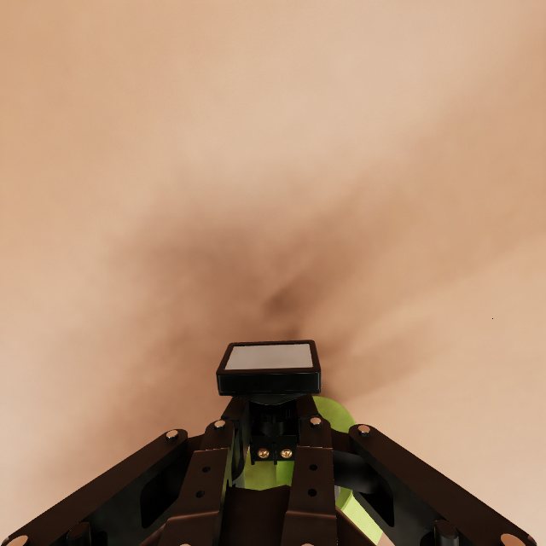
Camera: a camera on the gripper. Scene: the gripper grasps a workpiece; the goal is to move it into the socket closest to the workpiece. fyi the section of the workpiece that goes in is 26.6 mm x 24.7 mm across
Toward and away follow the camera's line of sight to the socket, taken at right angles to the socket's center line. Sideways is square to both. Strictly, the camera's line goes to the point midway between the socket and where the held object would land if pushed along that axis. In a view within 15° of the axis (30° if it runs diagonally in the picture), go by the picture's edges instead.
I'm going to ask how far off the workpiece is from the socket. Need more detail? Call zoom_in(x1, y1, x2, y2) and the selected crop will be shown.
zoom_in(170, 320, 380, 530)
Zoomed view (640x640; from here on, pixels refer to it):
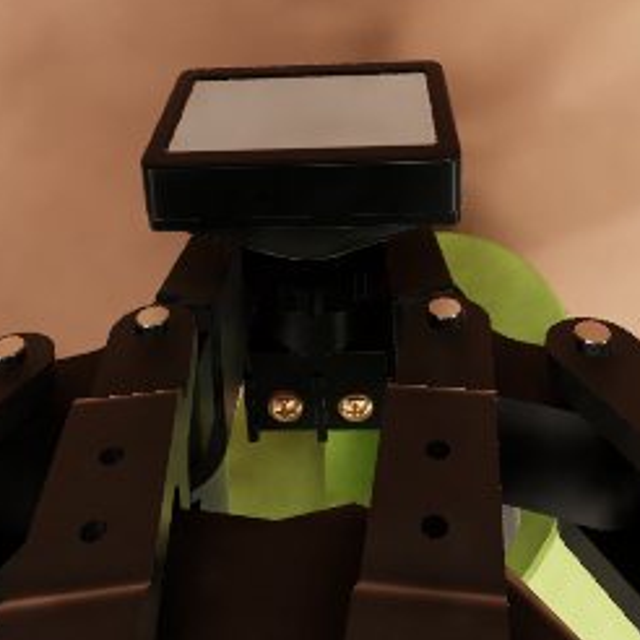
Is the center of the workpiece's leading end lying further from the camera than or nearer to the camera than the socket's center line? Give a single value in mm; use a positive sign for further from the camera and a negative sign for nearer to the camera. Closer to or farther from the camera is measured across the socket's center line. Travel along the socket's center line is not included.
+5.6
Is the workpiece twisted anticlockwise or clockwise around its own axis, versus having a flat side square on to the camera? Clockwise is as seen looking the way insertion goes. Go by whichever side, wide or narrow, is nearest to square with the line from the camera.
Clockwise
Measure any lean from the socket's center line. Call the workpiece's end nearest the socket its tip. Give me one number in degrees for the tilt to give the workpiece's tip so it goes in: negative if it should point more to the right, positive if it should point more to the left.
-27°
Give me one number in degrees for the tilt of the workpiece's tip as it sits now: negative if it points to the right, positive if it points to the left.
+27°
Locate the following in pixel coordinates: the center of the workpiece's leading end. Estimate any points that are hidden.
(325, 387)
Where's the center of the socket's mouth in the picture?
(389, 406)
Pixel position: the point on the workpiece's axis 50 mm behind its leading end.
(307, 152)
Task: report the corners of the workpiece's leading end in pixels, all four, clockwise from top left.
(263, 339), (392, 337), (398, 442), (248, 443)
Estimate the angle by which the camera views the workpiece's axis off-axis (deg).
44°
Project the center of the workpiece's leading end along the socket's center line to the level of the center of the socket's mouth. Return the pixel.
(349, 417)
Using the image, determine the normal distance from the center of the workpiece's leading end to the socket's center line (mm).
8.8 mm
